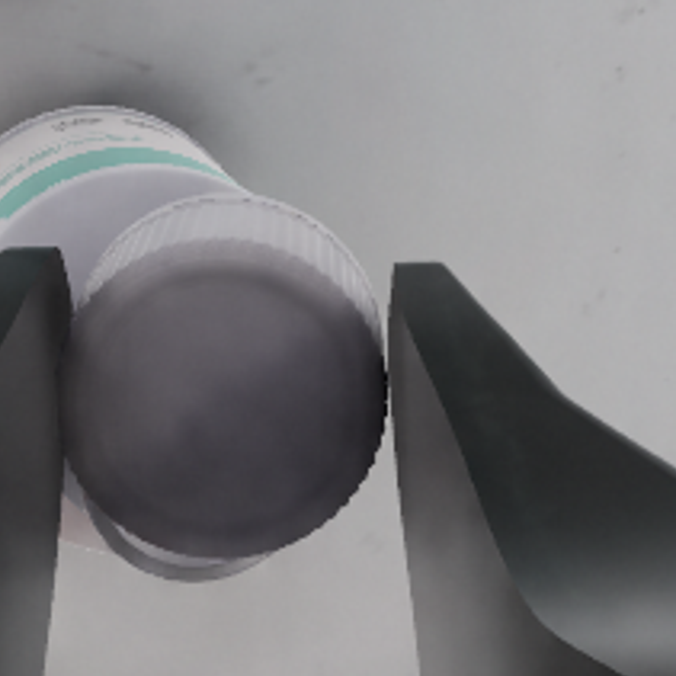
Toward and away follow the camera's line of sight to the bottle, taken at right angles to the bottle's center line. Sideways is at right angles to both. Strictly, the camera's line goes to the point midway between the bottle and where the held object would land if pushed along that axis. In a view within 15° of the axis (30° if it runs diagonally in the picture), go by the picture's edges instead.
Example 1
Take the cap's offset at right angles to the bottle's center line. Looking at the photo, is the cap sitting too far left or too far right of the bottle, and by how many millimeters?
Too far right, 8.0 mm
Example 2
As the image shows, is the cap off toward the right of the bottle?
Yes
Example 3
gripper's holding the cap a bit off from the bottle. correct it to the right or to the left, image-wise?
to the left
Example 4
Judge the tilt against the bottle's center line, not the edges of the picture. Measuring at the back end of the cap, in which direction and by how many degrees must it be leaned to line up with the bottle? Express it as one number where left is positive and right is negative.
-10°
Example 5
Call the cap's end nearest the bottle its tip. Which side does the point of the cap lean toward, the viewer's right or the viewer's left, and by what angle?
The viewer's right, 10°
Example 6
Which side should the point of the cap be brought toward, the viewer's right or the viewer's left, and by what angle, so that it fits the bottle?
The viewer's left, 10°
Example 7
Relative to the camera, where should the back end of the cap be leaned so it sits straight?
Away from the camera
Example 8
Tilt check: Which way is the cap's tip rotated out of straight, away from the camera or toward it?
The tip is rotated 7° away from the camera.
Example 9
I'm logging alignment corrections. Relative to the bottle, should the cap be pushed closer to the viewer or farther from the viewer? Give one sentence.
It should be pushed farther from the viewer.
